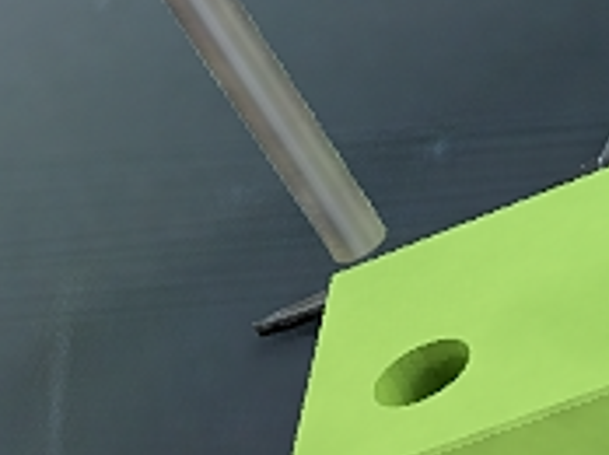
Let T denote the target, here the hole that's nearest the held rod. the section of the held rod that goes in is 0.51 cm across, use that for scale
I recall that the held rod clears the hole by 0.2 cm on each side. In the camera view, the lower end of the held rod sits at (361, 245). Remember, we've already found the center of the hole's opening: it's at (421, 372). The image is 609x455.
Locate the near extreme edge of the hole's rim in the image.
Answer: (434, 395)
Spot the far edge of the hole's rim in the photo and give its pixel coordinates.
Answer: (409, 350)
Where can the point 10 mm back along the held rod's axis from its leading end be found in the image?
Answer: (299, 150)
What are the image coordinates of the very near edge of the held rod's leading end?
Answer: (367, 255)
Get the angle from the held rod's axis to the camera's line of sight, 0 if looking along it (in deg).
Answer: 68
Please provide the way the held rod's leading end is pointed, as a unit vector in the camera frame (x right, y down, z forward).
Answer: [0.48, 0.76, 0.44]
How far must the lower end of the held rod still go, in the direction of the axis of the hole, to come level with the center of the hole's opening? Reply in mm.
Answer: 11.3 mm
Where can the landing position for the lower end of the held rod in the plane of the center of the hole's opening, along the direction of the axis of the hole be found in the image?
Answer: (420, 349)
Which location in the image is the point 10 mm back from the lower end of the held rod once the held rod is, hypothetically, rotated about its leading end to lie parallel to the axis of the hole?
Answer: (305, 147)
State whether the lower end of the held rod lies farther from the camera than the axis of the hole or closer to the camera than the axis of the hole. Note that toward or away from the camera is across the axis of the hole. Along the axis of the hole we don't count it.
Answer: Farther
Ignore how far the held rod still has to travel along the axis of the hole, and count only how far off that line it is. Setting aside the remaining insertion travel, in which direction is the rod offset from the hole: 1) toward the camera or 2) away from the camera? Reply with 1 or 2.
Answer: 2
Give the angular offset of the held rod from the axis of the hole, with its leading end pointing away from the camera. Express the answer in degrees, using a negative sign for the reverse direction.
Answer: -2
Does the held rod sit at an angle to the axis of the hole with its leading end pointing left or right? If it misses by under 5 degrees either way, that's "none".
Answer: none
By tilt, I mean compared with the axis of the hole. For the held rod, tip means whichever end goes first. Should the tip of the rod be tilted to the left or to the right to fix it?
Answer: The tip should be tilted to the left.
